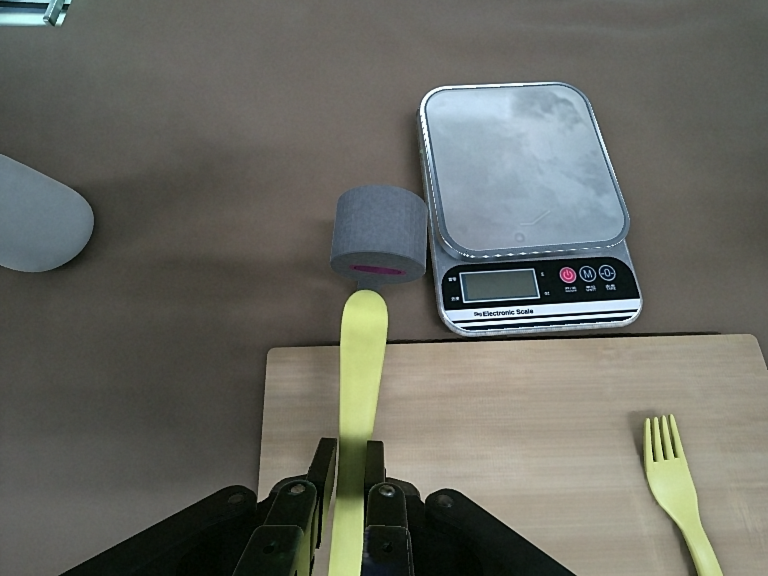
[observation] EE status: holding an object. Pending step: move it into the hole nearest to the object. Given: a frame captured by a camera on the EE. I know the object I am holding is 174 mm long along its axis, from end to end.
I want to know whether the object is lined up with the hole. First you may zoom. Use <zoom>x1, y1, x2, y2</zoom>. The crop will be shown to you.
<zoom>240, 230, 500, 490</zoom>
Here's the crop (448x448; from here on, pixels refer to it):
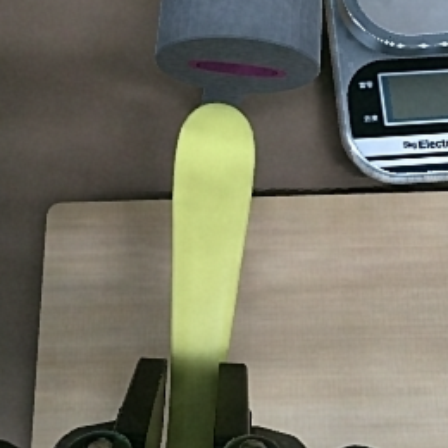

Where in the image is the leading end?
x=220, y=103

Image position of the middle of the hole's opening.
x=237, y=69

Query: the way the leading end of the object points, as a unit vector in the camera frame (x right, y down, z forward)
[0.07, -0.95, 0.30]

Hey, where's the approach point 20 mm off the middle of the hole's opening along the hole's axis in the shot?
x=232, y=131

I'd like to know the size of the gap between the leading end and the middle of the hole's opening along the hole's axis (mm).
12 mm

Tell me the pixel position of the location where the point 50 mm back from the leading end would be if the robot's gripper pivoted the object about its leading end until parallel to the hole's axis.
x=205, y=276

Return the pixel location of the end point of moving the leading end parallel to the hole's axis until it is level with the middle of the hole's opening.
x=223, y=66

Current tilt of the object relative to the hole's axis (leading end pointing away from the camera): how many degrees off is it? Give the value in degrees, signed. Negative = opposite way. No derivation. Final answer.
+1

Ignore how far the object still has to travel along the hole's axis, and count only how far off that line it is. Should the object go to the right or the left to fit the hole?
It should go to the right.

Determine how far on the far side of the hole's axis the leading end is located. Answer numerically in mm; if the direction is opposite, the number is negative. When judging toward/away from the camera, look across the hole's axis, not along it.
-2
